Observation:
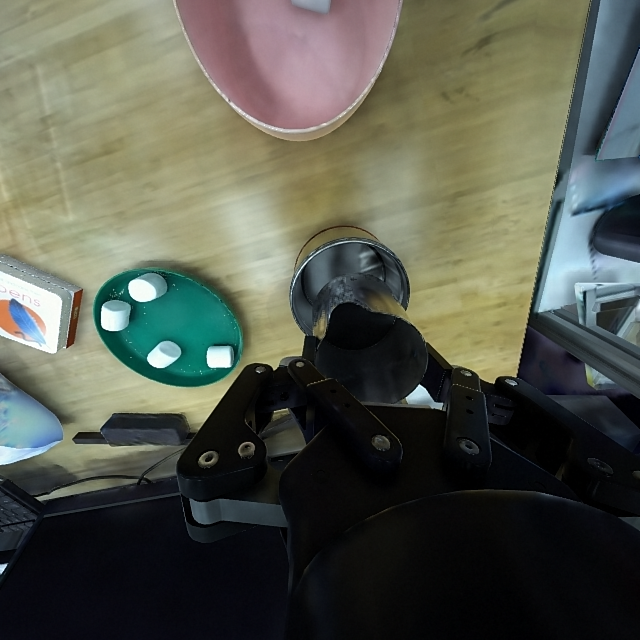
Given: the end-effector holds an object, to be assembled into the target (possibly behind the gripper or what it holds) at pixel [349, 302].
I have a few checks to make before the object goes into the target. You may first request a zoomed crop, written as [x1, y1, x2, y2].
[250, 180, 510, 440]
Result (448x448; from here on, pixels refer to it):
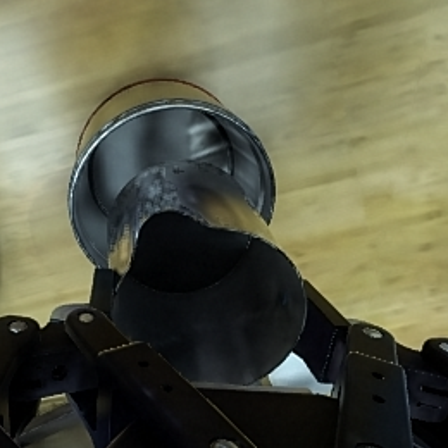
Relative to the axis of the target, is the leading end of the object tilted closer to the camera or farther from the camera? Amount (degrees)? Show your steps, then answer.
Leading end at (180, 231)
50 mm back along its center line: (193, 273)
If it were straight, that would be at (197, 286)
The difference has a component of 12.7 px closer to the camera
At about 1.86 px/mm, that's 12.7 / 1.86 = 6.8 mm
Its tail end leans asin(6.8 / 50) = 8° that way, so its leading end points farther from the camera
Answer: Farther, 8°
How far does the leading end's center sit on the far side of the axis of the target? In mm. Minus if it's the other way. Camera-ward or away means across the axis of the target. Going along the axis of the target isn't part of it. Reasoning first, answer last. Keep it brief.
Leading end at (180, 231), target at (172, 210)
Gap along the axis ≈ 7.8 mm
Pushed straight in, it lands at (177, 225)
Its miss has a component of 15.8 px farther from the camera
Scale that way ≈ 1.59 px/mm
Offset = 15.8 / 1.59 = 9.9 mm
Answer: 9.9
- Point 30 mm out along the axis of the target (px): (180, 237)
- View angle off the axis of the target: 27°
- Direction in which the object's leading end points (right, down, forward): [0.02, -0.38, 0.92]
